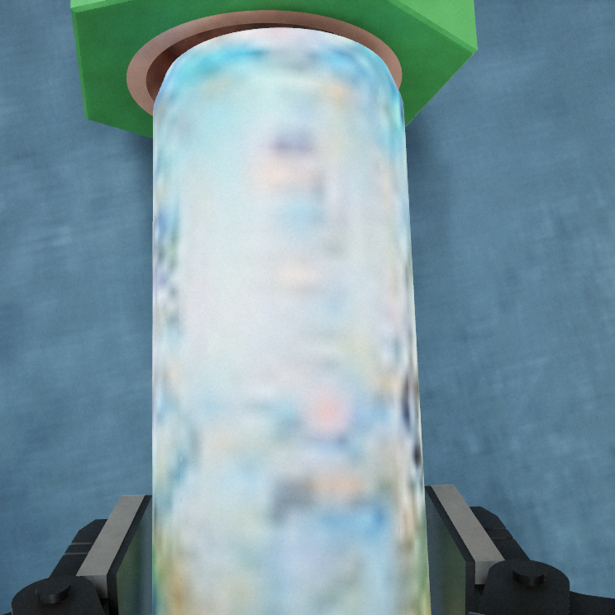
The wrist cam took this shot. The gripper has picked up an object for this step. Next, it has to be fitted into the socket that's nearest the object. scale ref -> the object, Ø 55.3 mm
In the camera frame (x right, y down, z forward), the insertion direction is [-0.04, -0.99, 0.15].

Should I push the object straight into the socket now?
No. Shift the object 3.0 mm left and 9.2 mm away from the camera. Then push it straight in.
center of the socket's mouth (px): [265, 88]
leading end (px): [278, 88]
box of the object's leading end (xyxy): [163, 24, 392, 134]
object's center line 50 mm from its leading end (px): [283, 307]
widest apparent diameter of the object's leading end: 229 px
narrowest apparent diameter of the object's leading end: 110 px
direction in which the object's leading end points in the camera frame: [-0.03, -0.99, 0.15]
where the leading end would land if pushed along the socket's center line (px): [277, 69]
